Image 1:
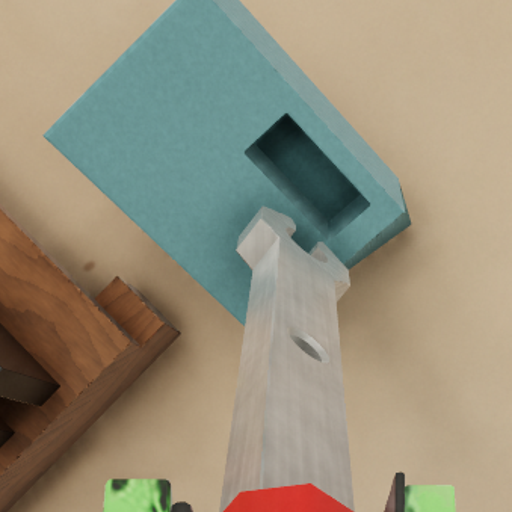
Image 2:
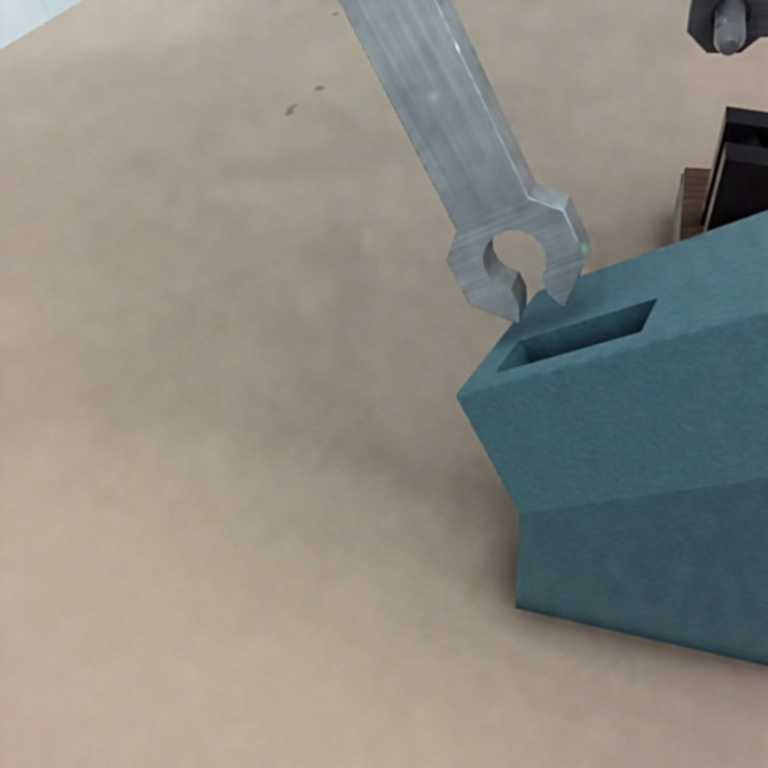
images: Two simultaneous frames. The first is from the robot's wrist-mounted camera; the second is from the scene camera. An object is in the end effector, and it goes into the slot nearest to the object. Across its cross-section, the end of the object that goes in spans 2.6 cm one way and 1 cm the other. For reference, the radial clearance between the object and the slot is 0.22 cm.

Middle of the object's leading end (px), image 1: (294, 245)
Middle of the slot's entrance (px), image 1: (308, 178)
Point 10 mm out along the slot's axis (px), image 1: (307, 191)
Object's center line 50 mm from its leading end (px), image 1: (292, 316)
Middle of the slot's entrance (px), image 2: (573, 337)
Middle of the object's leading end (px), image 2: (544, 305)
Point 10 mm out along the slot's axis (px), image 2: (551, 291)
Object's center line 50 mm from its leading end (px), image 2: (435, 81)
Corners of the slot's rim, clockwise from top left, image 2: (518, 341), (658, 297), (641, 331), (493, 373)
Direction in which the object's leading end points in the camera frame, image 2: [0.48, 0.82, 0.32]
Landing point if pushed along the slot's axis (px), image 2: (552, 321)
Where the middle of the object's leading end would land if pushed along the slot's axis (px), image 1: (294, 239)

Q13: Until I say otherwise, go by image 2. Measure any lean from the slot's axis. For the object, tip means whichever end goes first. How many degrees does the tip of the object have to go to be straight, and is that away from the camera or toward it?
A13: 4°, toward the camera

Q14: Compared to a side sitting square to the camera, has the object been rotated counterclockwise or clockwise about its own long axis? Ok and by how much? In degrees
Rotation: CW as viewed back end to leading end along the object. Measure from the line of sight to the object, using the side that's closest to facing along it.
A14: Clockwise, 17°

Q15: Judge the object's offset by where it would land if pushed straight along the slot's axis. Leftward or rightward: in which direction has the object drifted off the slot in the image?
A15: Leftward

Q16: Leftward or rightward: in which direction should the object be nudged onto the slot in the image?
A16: Rightward

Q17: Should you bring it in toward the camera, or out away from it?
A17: In toward the camera

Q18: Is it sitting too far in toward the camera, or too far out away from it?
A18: Too far out away from it

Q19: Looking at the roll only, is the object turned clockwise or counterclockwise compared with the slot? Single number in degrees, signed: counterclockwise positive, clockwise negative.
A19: 9

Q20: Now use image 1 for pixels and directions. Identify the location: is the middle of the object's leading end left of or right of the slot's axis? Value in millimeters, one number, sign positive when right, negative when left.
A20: -2.1

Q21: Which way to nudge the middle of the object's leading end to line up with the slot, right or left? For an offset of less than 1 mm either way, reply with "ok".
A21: Right
